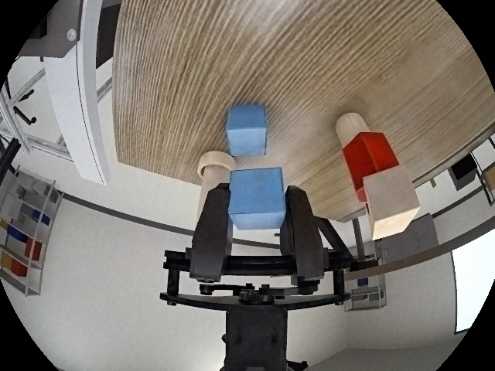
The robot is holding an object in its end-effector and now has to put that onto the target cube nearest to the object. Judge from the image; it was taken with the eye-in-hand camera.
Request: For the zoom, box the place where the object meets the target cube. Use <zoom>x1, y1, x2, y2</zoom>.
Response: <zoom>160, 90, 330, 260</zoom>
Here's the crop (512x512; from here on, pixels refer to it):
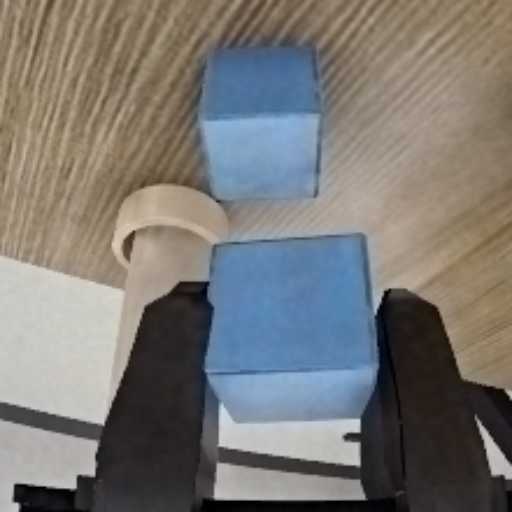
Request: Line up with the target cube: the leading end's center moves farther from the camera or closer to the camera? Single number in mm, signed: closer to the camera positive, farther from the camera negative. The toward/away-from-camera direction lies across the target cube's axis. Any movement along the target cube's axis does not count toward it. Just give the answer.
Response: -0.5
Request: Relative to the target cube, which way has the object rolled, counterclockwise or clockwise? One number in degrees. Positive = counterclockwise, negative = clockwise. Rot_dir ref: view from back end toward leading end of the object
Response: 5
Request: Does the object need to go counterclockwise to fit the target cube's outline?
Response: No
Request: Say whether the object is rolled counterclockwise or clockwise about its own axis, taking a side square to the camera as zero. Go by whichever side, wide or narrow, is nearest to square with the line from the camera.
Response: Counterclockwise
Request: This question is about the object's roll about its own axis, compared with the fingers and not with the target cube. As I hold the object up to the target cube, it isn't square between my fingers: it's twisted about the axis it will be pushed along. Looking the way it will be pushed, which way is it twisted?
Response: Counterclockwise
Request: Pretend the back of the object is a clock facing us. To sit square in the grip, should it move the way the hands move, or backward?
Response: It should move the way the hands move, 7°.
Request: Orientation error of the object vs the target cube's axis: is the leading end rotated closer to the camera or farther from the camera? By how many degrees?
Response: Closer, 1 degree
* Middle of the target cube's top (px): (263, 161)
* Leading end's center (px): (294, 277)
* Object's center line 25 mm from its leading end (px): (295, 391)
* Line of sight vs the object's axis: 58 degrees
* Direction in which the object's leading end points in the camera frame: [0.02, -0.86, 0.51]
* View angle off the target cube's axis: 46 degrees
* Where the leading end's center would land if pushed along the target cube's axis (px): (293, 160)
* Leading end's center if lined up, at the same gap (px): (259, 278)
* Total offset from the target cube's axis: 7.4 mm
